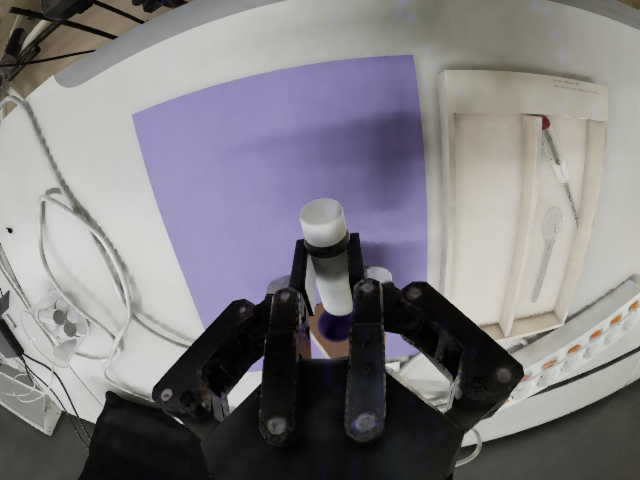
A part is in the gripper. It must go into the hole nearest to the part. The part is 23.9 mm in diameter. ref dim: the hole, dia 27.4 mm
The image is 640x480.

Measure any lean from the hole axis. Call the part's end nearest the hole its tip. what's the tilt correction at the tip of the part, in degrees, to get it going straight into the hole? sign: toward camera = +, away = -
-6°
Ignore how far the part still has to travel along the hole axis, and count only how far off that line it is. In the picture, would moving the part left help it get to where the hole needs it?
Yes
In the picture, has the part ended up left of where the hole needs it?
No
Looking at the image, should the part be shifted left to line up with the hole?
Yes
